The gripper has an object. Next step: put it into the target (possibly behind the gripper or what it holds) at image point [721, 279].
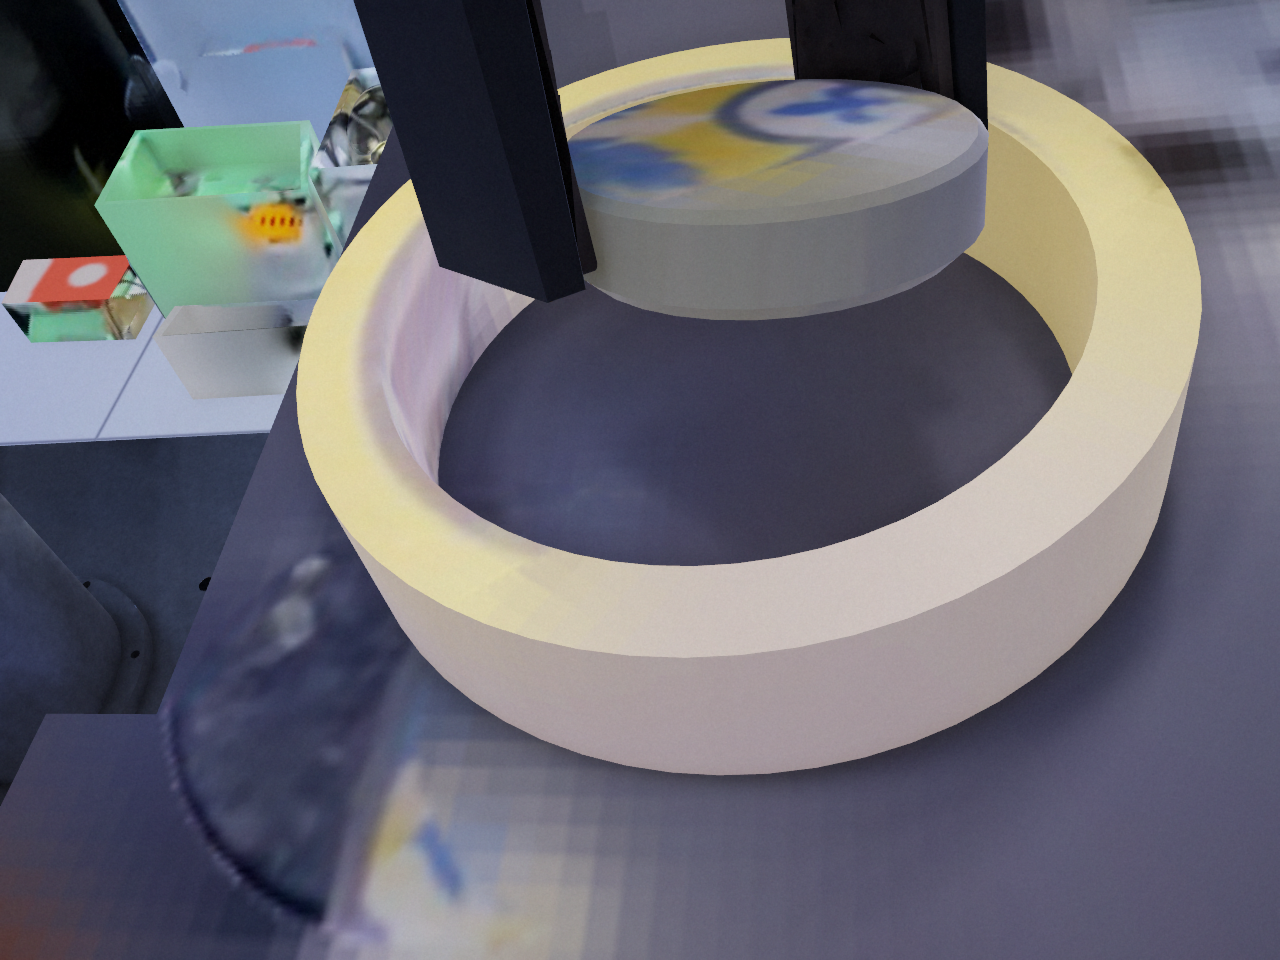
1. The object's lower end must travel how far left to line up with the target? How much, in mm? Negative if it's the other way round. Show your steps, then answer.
Bottom at (768, 239), target at (721, 279)
Gap along the axis ≈ 9.0 mm
Pushed straight in, it lands at (777, 302)
Its miss has a component of 51.5 px right
Scale that way ≈ 8.92 px/mm
Offset = 51.5 / 8.92 = 5.8 mm
Answer: 5.8

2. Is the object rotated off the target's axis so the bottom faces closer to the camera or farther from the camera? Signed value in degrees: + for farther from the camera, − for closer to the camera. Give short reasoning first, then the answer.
If it were straight, the object would be seen about 51° from end-on
It's seen about 69° from end-on
Its tail end leans 69 - 51 = 18° farther from the camera, so its bottom points closer to the camera
Answer: -18

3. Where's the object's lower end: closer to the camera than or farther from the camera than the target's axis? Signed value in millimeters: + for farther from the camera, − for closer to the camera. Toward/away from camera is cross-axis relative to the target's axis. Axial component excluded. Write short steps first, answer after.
Bottom at (768, 239), target at (721, 279)
Gap along the axis ≈ 9.0 mm
Pushed straight in, it lands at (777, 302)
Its miss has a component of 32.5 px closer to the camera
Scale that way ≈ 5.83 px/mm
Offset = 32.5 / 5.83 = 5.6 mm
Answer: -5.6

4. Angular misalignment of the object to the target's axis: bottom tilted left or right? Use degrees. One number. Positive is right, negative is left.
-5

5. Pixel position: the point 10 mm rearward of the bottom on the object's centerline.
(764, 145)

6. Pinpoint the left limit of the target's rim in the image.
(379, 336)

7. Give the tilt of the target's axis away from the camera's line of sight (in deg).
50

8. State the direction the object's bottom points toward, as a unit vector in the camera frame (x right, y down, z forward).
[0.10, 0.84, 0.53]
